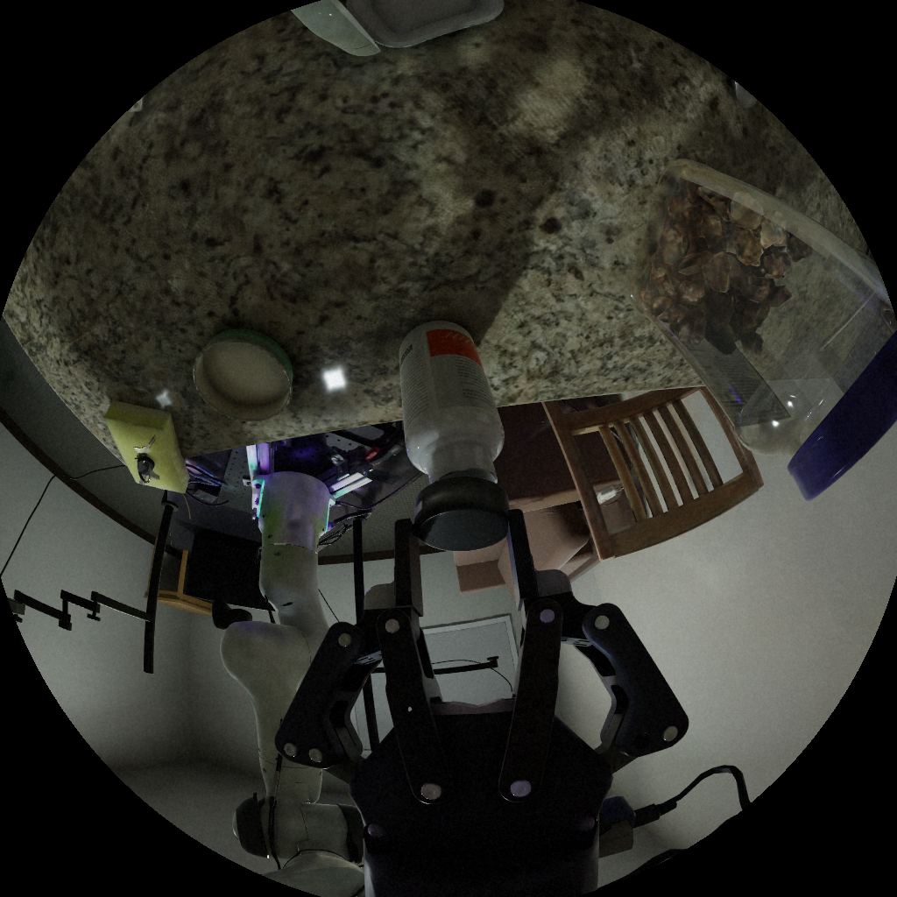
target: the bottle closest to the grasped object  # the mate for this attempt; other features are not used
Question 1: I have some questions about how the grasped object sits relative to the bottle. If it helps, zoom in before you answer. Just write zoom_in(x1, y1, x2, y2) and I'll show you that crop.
zoom_in(400, 400, 560, 560)
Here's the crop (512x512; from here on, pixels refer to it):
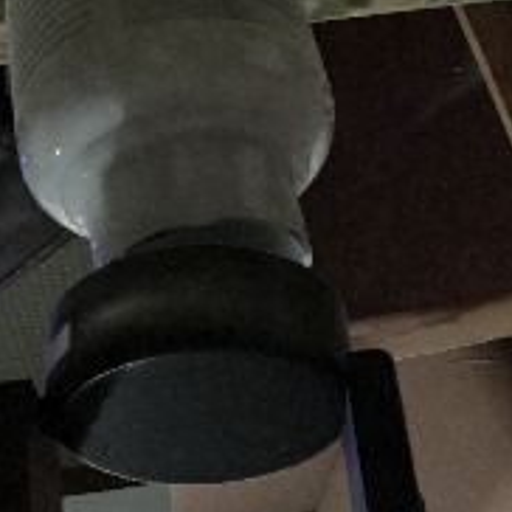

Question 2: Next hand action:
Swing the grasped object's tail end 7° to the right and 8° away from the viewer, pivoting on its leading end. Move the grasped object 2.5 mm to the right and 5.4 mm away from the viewer. Then slide it straight on.
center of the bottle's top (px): [205, 277]
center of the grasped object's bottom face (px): [198, 333]
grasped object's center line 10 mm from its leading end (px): [200, 397]
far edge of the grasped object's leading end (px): [210, 404]
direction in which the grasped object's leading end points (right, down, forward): [-0.01, -0.73, 0.68]
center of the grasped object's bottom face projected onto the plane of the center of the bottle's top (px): [184, 263]
